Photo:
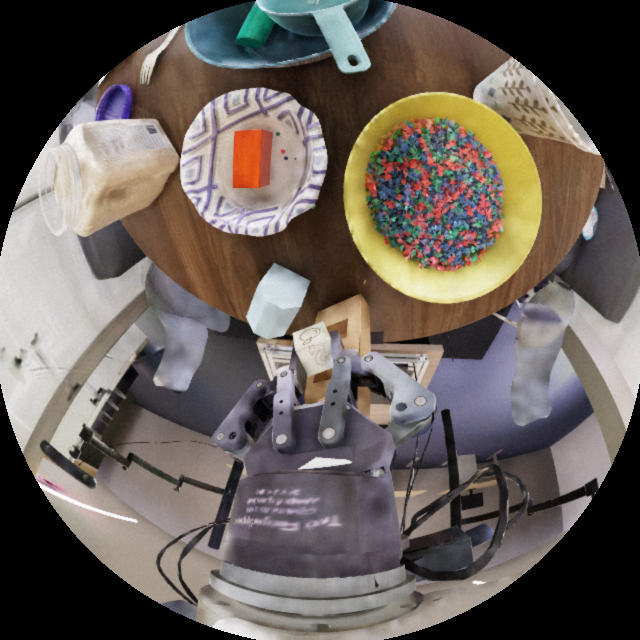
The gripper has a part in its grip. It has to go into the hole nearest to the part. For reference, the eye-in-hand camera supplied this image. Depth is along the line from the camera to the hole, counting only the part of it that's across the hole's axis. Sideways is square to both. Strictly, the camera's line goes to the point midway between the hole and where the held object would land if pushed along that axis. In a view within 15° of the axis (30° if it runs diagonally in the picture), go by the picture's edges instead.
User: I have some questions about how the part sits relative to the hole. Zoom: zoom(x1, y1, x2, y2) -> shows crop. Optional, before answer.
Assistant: zoom(260, 330, 360, 430)
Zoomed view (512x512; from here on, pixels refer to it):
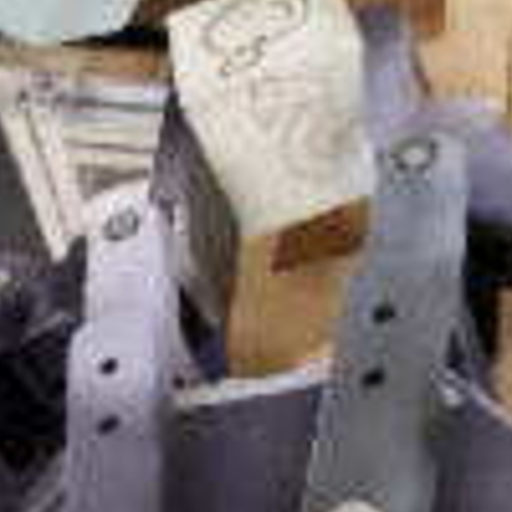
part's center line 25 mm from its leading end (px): (266, 48)
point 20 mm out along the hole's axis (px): (294, 119)
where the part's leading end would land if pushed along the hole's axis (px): (348, 198)
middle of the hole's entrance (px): (355, 187)
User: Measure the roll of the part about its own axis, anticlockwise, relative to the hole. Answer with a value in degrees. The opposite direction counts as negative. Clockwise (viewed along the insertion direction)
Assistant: 23
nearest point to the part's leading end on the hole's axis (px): (320, 148)
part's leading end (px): (313, 159)
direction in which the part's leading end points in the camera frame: [0.32, 0.83, 0.46]
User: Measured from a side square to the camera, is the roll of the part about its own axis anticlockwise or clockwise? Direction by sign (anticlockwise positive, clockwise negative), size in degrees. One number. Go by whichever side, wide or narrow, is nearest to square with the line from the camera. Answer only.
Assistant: -4
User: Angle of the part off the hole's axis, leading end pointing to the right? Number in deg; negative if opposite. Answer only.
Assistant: -15
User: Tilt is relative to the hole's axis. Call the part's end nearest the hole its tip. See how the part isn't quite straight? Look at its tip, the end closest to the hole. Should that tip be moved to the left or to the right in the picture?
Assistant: Right
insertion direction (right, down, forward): [0.54, 0.70, 0.46]
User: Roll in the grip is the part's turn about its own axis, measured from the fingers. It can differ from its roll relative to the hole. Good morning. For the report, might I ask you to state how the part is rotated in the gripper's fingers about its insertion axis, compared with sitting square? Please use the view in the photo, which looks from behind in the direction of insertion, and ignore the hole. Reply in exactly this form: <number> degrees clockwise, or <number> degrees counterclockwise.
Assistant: 11 degrees counterclockwise
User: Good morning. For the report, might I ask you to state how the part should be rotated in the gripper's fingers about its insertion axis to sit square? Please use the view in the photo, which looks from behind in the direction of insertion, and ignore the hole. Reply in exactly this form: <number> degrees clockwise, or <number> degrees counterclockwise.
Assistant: 11 degrees clockwise
